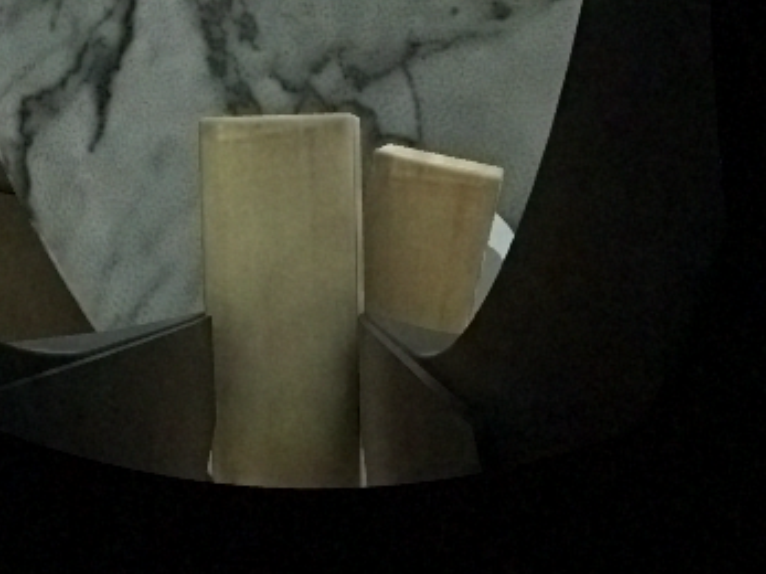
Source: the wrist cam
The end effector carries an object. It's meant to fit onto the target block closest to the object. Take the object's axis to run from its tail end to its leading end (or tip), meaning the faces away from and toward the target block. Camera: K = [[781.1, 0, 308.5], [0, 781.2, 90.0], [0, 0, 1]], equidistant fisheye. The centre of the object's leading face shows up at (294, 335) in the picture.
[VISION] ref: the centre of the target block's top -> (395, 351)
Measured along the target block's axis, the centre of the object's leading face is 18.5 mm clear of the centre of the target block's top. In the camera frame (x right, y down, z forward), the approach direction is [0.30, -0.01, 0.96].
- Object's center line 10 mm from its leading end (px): (285, 350)
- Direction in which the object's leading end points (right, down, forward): [0.13, 0.07, 0.99]
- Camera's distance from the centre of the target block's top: 15.4 cm
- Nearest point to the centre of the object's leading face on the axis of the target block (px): (374, 386)
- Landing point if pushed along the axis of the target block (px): (324, 306)
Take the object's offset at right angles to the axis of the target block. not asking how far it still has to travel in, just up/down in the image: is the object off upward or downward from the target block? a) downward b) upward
b
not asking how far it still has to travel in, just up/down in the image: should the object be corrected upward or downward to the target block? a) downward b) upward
a
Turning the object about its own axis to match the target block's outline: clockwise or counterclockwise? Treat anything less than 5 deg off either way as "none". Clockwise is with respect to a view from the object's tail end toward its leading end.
Clockwise
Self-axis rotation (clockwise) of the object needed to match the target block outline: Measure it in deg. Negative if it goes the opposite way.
13
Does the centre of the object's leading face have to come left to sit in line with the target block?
No
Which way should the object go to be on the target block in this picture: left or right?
right
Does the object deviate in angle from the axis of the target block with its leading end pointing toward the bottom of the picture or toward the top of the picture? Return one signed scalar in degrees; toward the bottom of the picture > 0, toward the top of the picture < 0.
5
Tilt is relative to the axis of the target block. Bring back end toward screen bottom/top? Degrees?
Toward screen bottom, 5°
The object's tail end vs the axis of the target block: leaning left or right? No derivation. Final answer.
Right
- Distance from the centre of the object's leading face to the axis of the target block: 1.64 cm
